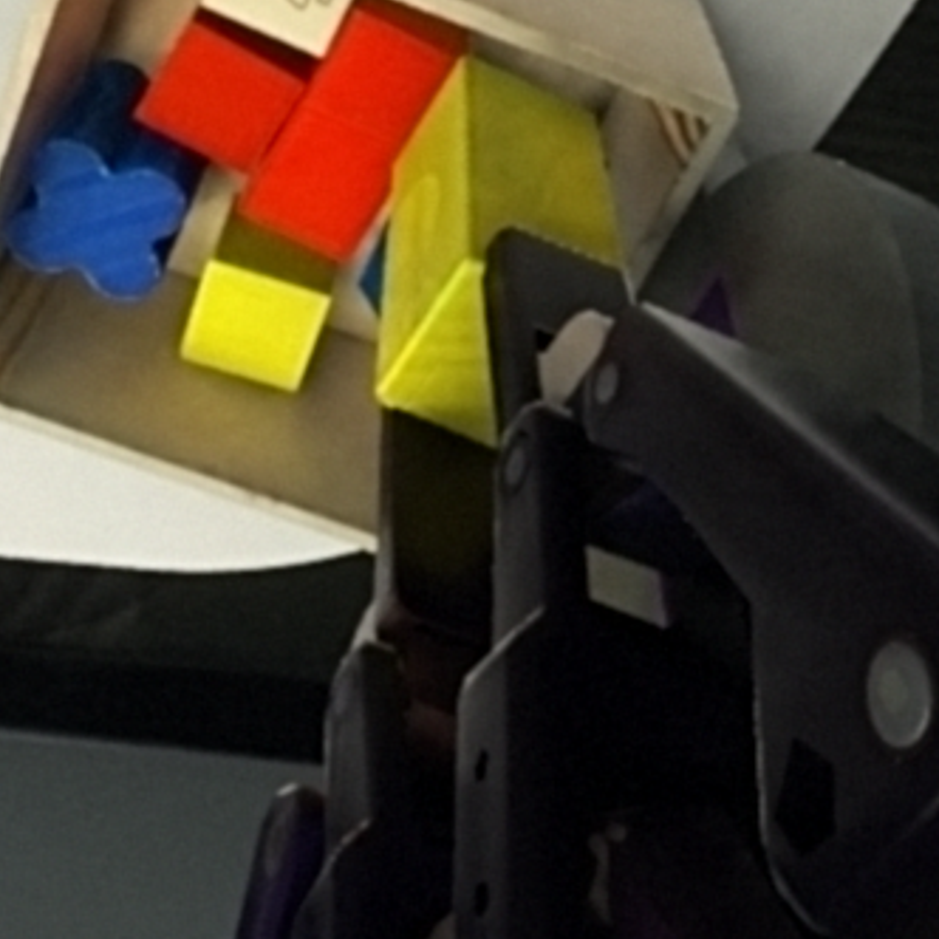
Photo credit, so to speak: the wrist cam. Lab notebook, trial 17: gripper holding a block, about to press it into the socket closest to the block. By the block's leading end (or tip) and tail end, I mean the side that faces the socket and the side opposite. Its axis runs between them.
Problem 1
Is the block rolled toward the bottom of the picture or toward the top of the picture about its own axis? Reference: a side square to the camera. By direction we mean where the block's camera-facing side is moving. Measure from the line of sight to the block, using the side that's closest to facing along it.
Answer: Down
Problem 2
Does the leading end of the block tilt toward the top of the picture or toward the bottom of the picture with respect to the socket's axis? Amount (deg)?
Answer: 1° down
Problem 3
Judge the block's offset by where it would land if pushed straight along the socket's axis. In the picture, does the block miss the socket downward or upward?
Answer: It misses upward in the picture.
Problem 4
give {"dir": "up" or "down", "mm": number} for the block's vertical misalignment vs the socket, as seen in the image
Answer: {"dir": "up", "mm": 21.2}
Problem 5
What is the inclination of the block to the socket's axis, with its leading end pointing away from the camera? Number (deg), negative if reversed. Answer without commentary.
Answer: 4
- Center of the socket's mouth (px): [701, 471]
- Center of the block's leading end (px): [573, 273]
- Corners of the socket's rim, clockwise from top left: [719, 273], [795, 577], [678, 724], [635, 396]
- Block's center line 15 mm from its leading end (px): [496, 237]
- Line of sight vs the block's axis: 67°
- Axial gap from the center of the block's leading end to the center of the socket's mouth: 32.7 mm
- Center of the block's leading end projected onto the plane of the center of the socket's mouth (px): [741, 345]
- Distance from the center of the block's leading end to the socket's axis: 21.3 mm
